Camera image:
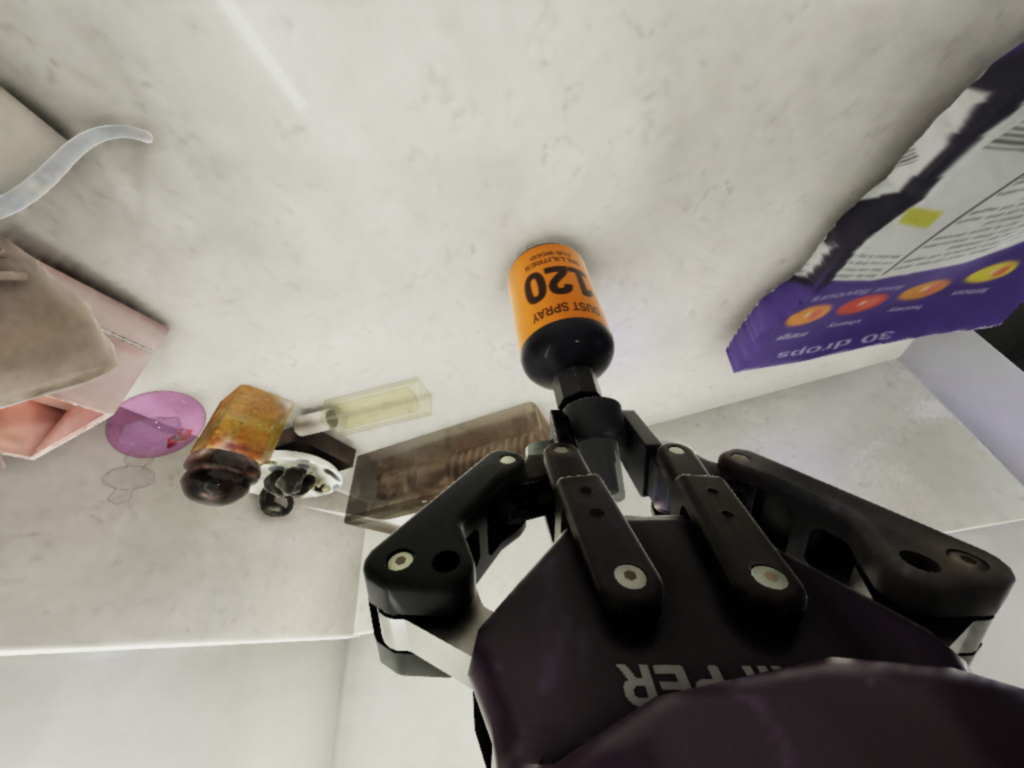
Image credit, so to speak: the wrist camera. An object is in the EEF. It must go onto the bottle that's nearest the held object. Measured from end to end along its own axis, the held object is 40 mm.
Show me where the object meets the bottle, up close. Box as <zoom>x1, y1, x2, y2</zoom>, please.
<zoom>510, 360, 660, 510</zoom>
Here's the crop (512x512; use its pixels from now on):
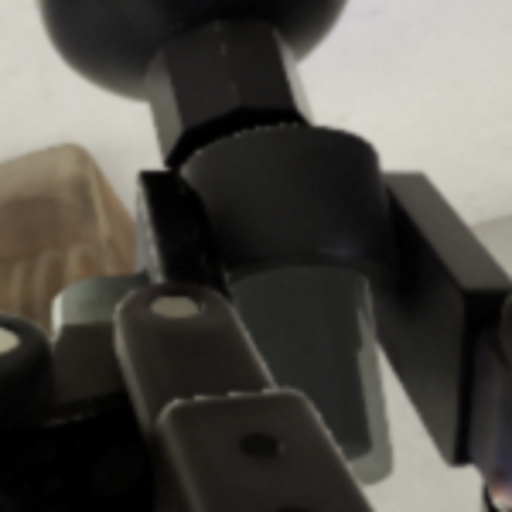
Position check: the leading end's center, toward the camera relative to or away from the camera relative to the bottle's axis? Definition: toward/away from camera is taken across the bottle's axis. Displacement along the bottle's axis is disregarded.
away
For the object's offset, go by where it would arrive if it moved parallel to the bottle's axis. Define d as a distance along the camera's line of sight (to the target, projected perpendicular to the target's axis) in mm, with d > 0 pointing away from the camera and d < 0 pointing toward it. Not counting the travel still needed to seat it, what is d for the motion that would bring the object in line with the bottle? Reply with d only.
-1.9
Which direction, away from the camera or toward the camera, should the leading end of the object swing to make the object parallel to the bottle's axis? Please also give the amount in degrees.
away, 4°
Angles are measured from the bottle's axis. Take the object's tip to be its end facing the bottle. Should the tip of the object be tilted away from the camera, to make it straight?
Yes
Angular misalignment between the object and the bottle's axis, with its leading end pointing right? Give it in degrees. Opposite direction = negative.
7
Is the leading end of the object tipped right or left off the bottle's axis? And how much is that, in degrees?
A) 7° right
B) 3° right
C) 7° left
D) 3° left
A
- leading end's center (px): (277, 168)
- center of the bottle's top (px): (239, 150)
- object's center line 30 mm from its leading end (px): (309, 393)
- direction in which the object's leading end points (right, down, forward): [-0.02, -0.87, 0.50]
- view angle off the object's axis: 65°
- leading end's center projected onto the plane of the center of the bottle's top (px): (271, 148)
